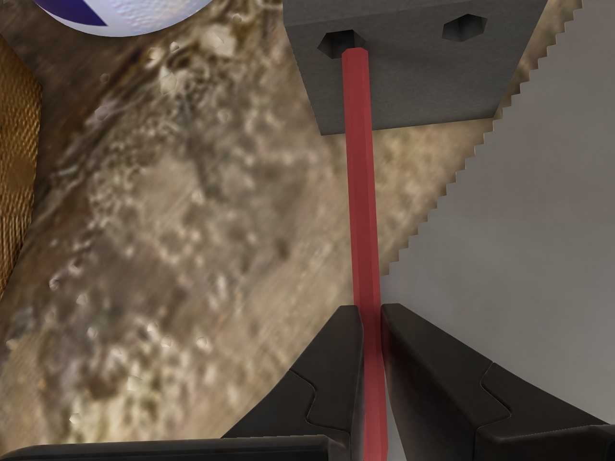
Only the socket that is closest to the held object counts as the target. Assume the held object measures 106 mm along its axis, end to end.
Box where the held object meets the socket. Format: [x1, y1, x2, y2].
[250, 0, 450, 200]
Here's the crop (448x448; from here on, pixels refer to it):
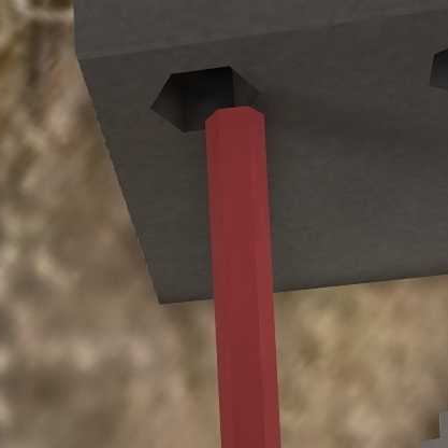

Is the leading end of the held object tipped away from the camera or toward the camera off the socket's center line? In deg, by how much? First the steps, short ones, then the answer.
If it were straight, the held object would be seen about 58° from end-on
It's seen about 68° from end-on
Its back end leans 68 - 58 = 10° away from the camera, so its leading end points toward the camera
Answer: Toward, 10 degrees

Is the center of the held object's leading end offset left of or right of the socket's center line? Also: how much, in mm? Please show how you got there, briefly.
Leading end at (234, 117), socket at (205, 100)
Gap along the axis ≈ 2.2 mm
Pushed straight in, it lands at (233, 98)
Its miss has a component of 28.0 px right
Scale that way ≈ 9.79 px/mm
Offset = 28.0 / 9.79 = 2.9 mm
Answer: Right, 2.9 mm

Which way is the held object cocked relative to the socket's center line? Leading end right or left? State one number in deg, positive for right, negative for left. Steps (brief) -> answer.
Leading end at (234, 117)
30 mm back along its center line: (249, 409)
If it were straight, that would be at (255, 397)
The difference has a component of 6.2 px left
At about 10.19 px/mm, that's 6.2 / 10.19 = 0.6 mm
Its back end leans asin(0.6 / 30) = 1° that way, so its leading end points right
Answer: 1
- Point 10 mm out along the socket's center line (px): (211, 189)
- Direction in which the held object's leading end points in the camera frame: [-0.05, -1.00, 0.04]
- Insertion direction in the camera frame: [-0.05, -0.97, 0.22]
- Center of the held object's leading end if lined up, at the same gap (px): (206, 119)
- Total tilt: 10 degrees
